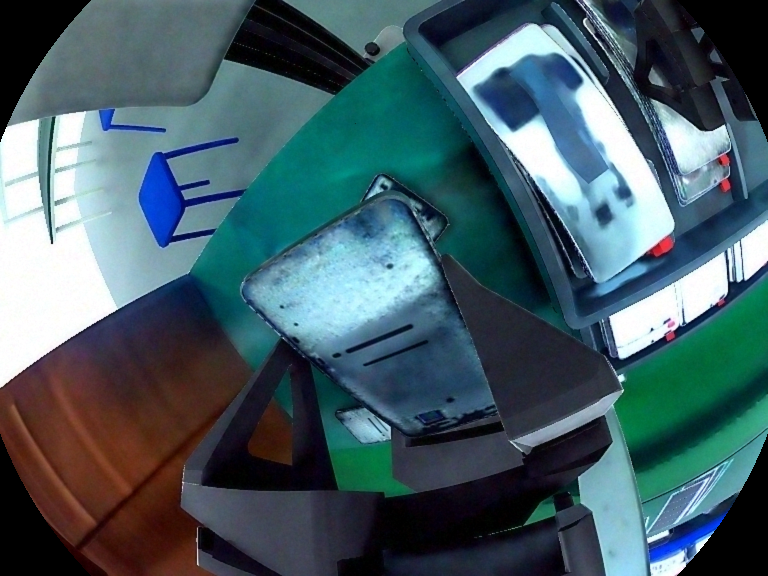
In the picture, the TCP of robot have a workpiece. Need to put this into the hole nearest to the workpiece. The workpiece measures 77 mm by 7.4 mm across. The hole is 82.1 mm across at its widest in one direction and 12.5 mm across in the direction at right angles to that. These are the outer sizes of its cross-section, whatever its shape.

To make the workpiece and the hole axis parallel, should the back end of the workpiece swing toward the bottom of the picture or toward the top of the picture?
down
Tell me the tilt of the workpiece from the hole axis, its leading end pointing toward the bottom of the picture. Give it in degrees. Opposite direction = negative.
16
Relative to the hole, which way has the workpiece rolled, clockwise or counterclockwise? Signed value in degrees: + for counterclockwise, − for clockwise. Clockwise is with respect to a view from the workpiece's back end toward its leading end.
9
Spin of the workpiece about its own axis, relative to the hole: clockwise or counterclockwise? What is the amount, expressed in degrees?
counterclockwise, 9°
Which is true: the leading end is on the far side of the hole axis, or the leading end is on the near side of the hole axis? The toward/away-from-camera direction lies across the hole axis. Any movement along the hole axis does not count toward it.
near side
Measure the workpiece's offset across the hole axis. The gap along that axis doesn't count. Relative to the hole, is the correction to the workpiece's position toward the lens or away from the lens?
Away from the lens
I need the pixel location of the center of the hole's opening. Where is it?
(451, 433)
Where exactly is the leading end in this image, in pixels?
(457, 422)
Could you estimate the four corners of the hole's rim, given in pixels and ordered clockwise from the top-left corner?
(404, 433), (502, 413), (505, 430), (405, 447)
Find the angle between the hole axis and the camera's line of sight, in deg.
24°
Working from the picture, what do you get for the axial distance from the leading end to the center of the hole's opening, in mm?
8.3 mm
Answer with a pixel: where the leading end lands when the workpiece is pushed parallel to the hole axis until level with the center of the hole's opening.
(461, 423)
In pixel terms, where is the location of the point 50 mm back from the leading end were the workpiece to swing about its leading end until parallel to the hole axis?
(423, 414)
